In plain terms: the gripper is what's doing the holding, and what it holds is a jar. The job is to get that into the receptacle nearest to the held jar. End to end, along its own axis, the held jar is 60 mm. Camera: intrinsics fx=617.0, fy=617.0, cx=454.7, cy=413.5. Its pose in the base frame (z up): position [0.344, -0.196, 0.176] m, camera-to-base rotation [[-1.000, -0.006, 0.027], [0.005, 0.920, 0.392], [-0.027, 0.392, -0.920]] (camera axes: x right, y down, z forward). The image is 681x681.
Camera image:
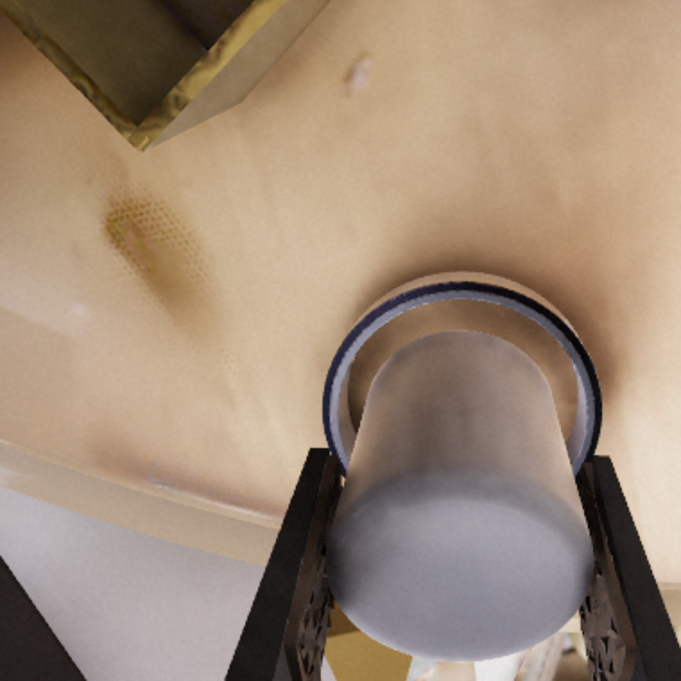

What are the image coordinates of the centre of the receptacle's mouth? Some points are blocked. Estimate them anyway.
[461, 422]
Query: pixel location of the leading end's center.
[459, 412]
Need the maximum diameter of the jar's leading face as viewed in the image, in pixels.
186 px
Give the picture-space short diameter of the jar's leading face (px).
155 px
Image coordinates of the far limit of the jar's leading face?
[456, 484]
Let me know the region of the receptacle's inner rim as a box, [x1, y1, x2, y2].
[338, 300, 584, 526]
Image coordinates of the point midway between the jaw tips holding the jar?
[458, 496]
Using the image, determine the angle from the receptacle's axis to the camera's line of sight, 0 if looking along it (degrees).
24°
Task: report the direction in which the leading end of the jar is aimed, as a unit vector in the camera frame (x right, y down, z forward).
[0.01, -0.55, 0.84]
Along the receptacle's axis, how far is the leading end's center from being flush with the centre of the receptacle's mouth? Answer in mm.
7 mm
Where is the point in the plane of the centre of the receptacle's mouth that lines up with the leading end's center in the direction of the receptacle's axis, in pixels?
[460, 402]
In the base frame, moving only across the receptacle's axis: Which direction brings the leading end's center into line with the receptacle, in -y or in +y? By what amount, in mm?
+y, 6 mm
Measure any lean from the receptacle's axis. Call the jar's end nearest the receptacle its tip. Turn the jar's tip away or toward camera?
away
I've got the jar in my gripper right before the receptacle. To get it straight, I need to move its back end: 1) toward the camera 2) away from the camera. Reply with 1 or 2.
1
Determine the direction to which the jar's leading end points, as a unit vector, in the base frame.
[0.02, -0.17, -0.98]
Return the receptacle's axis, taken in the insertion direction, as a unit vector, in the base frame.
[0.00, 0.00, -1.00]
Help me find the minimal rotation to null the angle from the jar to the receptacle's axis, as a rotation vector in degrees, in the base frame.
[10, 1, 0]
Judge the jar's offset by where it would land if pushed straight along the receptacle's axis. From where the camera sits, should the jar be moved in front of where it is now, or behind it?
behind
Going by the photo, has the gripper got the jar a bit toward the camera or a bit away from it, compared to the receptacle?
A bit toward the camera, 6 mm.
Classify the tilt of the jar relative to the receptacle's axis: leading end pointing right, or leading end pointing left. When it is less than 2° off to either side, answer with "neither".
neither
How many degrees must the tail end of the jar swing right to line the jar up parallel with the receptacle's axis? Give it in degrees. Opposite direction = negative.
-1
